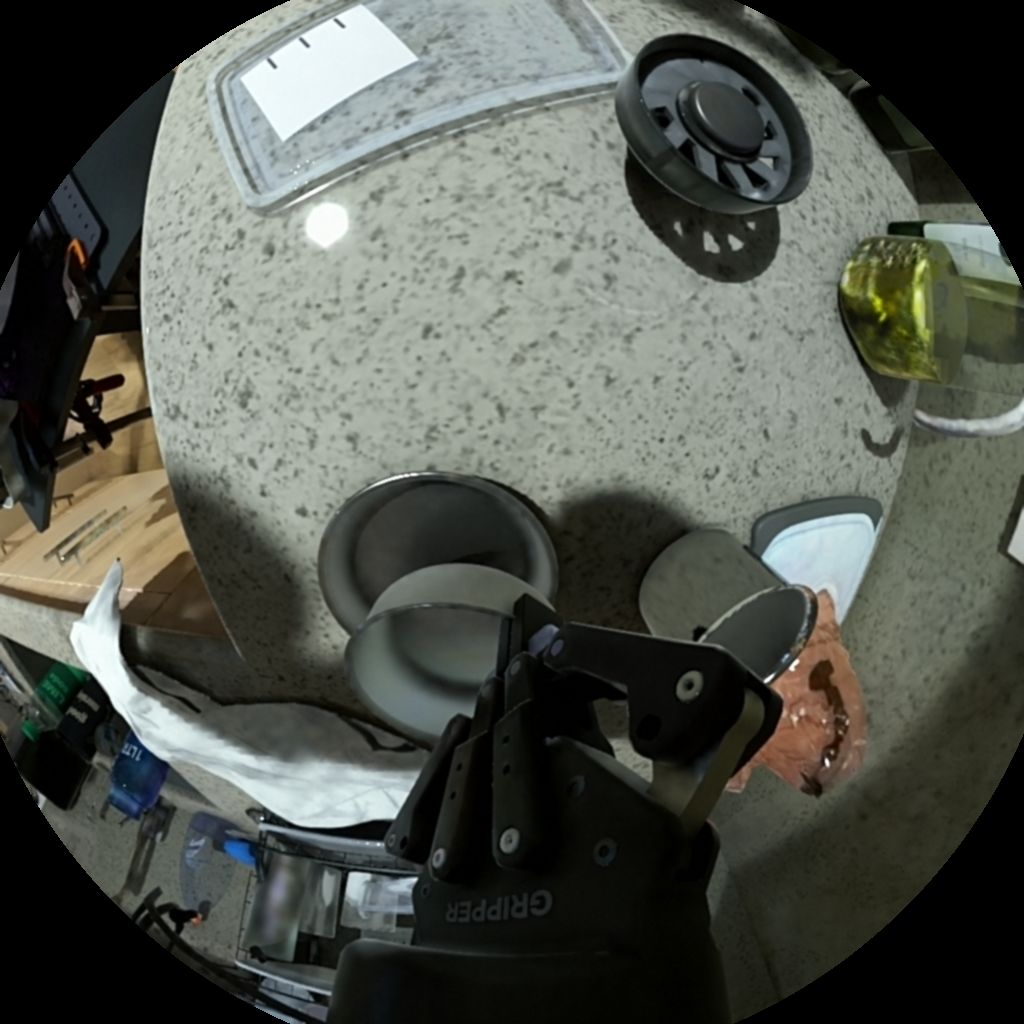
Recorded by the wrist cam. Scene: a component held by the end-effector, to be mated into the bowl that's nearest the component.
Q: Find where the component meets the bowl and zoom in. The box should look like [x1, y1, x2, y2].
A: [210, 270, 750, 810]
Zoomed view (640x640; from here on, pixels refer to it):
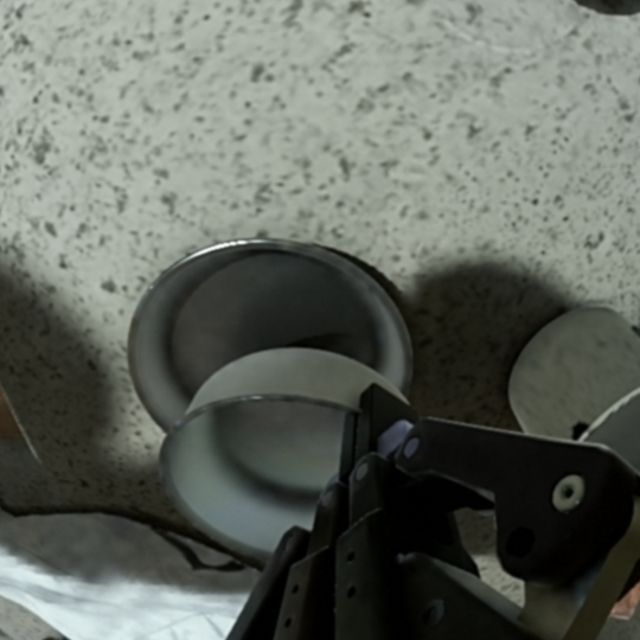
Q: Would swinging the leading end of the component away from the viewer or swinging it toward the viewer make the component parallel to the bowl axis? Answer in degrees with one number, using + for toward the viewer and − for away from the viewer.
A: -2.2
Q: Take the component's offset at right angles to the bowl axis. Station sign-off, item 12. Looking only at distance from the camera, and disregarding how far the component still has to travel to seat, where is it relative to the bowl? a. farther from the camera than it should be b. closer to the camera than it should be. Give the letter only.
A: a
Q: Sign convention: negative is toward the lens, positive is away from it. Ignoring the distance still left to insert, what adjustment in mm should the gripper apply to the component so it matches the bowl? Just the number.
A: -18.1
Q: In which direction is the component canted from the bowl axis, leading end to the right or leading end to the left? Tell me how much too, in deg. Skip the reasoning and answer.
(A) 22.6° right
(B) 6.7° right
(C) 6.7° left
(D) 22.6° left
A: B
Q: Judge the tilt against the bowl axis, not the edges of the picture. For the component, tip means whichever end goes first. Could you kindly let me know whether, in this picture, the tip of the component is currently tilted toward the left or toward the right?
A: The tip is tilted toward the right.
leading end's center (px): (306,428)
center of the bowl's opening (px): (267,379)
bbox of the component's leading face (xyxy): [209, 347, 406, 489]
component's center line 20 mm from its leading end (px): (301,461)
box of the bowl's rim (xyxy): [133, 247, 405, 472]
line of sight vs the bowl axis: 37.1°
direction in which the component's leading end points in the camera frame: [0.02, -0.45, 0.89]
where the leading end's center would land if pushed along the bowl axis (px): (305,411)
